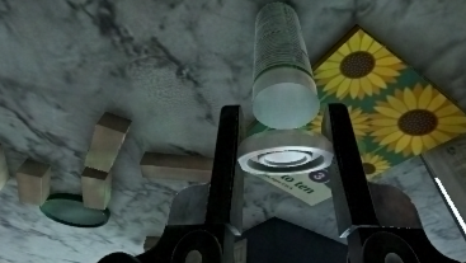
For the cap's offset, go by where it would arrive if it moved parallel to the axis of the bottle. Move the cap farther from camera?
Yes
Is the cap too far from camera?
No
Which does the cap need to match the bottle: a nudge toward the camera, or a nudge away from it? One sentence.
It needs a nudge away from the camera.
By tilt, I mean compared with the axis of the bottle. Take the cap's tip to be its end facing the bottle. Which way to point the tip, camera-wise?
Away from the camera.
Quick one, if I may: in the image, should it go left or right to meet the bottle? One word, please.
right
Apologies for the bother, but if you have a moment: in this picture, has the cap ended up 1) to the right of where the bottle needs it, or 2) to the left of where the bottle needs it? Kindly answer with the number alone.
2
